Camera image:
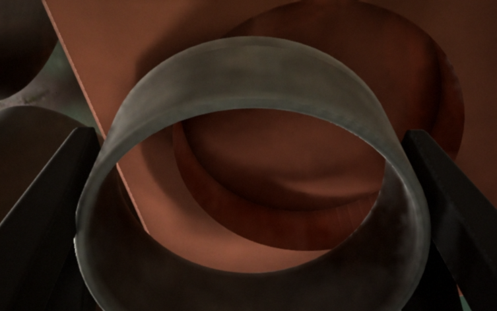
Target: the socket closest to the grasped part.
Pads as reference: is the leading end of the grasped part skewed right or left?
Right
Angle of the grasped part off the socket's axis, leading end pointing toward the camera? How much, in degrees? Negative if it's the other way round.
-1
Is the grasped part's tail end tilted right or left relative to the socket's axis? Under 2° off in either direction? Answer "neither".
neither
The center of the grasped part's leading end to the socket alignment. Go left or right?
Right
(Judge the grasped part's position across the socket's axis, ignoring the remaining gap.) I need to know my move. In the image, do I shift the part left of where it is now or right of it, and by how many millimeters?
Right of it, 15 mm
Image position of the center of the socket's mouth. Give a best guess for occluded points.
(317, 142)
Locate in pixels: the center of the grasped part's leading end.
(250, 172)
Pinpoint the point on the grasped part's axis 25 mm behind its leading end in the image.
(252, 255)
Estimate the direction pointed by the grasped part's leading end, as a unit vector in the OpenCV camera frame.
[0.00, -0.52, 0.85]
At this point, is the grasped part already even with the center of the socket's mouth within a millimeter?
No
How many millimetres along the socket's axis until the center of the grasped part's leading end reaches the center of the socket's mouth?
9 mm
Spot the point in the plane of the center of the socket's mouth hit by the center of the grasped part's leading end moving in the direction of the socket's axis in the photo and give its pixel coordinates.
(249, 149)
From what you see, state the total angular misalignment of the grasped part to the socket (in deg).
1°
